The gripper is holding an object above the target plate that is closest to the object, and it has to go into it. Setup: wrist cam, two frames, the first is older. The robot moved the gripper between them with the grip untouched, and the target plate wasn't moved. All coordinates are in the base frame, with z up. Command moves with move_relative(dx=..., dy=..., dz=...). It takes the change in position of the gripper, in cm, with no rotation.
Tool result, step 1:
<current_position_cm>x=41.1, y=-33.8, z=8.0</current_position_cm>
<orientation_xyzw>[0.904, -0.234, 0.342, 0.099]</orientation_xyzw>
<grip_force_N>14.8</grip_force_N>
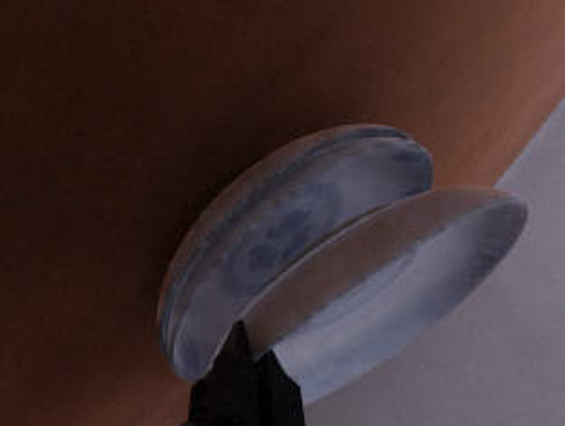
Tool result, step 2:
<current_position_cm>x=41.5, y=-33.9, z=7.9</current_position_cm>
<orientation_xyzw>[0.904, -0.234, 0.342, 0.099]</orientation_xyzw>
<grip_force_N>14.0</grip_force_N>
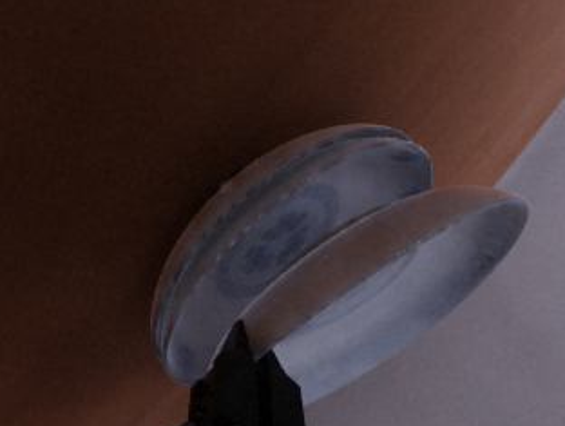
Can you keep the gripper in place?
move_relative(dx=0.0, dy=0.0, dz=0.0)
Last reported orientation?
[0.904, -0.234, 0.342, 0.099]
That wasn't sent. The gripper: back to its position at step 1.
move_relative(dx=-0.4, dy=0.1, dz=0.1)
